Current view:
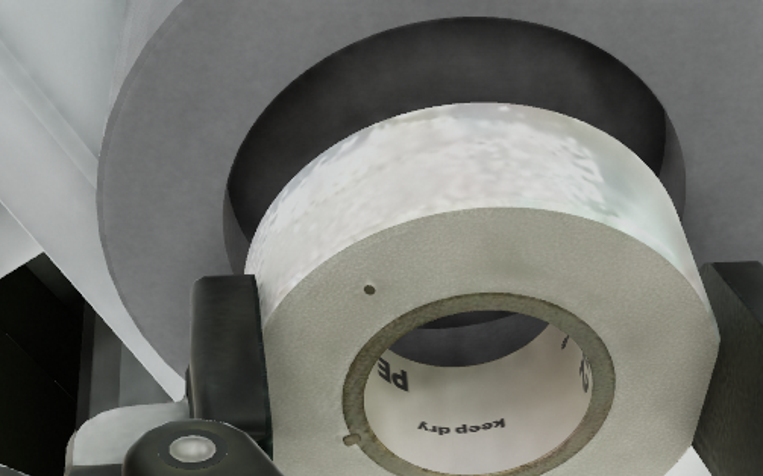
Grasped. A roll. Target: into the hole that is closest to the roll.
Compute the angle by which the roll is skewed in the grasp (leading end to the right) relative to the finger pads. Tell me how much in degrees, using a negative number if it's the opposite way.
4

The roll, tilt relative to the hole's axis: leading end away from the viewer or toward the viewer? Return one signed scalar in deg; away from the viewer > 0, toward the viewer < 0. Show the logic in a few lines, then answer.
If it were straight, the roll would be seen about 40° from end-on
It's seen about 39° from end-on
Its back end leans 40 - 39 = 1° toward the viewer, so its leading end points away from the viewer
Final answer: 1

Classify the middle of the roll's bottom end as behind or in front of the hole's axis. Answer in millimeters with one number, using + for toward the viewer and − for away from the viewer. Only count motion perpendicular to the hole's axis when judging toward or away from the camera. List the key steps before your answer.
Leading end at (460, 289), hole at (450, 222)
Gap along the axis ≈ 8.2 mm
Pushed straight in, it lands at (454, 248)
Its miss has a component of 26.7 px away from the viewer
Scale that way ≈ 6.13 px/mm
Offset = 26.7 / 6.13 = 4.4 mm
Final answer: -4.4
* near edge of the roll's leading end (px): (432, 104)
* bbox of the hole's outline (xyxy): [222, 16, 685, 387]
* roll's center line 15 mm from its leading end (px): (472, 369)
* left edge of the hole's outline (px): (228, 258)
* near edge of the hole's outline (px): (420, 21)
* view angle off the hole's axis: 38 deg
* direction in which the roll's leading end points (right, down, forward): [0.03, -0.67, 0.75]
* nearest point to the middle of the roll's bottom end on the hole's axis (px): (456, 262)
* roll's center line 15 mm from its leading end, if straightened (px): (472, 370)
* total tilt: 1 deg
